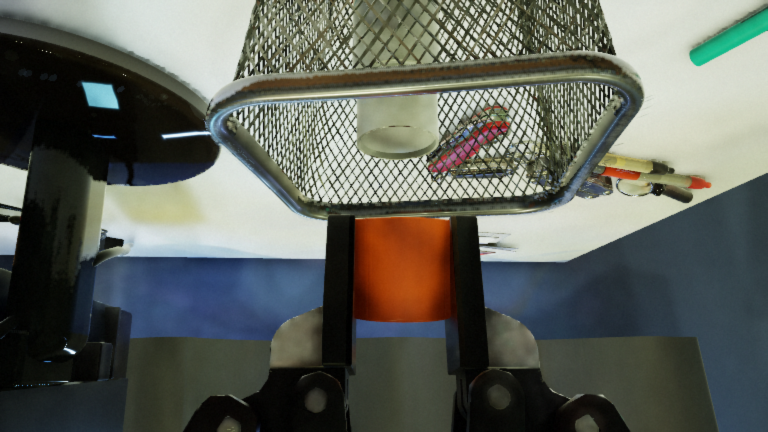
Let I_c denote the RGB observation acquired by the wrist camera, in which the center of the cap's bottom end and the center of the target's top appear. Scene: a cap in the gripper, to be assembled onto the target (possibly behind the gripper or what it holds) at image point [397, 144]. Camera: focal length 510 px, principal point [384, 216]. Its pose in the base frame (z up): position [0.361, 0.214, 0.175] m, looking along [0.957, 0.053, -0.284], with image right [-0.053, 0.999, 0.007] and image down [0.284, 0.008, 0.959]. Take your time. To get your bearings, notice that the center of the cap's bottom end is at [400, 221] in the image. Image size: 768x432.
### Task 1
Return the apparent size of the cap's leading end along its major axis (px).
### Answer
103

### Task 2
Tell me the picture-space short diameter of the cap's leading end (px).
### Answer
8

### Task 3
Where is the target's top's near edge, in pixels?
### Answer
[397, 125]

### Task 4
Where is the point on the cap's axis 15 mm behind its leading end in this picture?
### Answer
[400, 277]

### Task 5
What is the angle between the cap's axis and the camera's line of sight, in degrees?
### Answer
86

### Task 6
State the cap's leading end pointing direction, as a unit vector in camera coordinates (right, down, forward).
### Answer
[0.00, -1.00, 0.09]

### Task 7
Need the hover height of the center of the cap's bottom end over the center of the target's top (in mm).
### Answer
24.8

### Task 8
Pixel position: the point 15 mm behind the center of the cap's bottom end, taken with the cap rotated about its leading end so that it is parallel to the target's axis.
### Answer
[401, 277]

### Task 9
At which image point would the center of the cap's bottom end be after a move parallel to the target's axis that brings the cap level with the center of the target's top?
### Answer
[399, 136]

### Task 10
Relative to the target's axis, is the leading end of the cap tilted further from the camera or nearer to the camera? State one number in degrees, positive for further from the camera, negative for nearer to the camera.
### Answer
-12

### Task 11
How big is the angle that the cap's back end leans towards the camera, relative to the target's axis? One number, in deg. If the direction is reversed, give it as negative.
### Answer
-12

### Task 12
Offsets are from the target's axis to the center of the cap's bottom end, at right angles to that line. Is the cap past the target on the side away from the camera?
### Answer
No

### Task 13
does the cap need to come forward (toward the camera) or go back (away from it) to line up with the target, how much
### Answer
back, 5.3 mm

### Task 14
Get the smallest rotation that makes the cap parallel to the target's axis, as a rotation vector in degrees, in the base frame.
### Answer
[0, -12, 0]

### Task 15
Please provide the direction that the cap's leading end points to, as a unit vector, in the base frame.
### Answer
[-0.20, 0.00, -0.98]

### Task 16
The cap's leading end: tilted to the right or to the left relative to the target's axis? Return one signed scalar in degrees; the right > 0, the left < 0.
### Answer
1

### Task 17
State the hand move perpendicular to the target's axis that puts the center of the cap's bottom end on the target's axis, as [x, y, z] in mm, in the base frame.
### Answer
[5.4, -0.1, 0.0]

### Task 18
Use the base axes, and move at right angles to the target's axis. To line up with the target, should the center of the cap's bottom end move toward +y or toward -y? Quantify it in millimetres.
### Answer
0.1 mm -y
